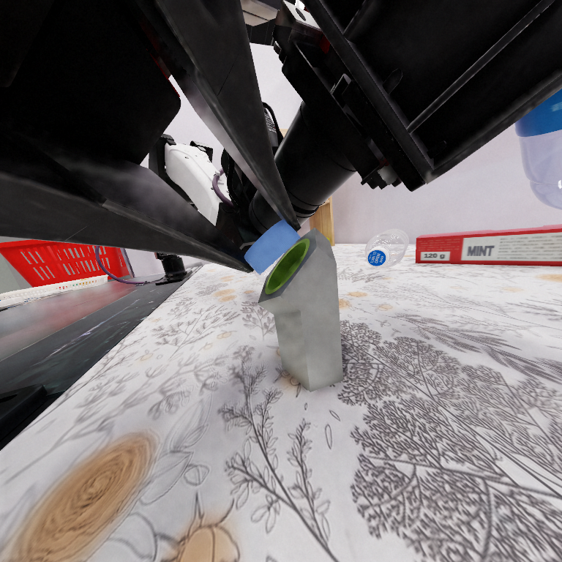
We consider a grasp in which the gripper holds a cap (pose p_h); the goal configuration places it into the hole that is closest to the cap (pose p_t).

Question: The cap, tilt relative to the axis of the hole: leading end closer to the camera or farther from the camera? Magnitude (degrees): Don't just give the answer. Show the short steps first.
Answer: If it were straight, the cap would be seen about 78° from end-on
It's seen about 89° from end-on
Its tail end leans 89 - 78 = 11° farther from the camera, so its leading end points closer to the camera
Answer: Closer, 11 degrees

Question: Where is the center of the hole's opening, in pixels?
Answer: (285, 265)

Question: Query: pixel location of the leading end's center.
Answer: (280, 256)

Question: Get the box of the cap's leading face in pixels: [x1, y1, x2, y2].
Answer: [259, 237, 301, 275]

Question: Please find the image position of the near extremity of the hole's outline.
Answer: (292, 271)

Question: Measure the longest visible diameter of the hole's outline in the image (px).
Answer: 59 px

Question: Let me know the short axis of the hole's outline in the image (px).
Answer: 15 px

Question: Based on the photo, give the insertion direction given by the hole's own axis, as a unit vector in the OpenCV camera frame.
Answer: [0.77, 0.57, 0.29]

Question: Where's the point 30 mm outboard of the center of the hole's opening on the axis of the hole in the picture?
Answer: (244, 233)

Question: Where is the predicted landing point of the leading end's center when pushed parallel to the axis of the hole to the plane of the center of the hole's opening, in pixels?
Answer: (288, 263)
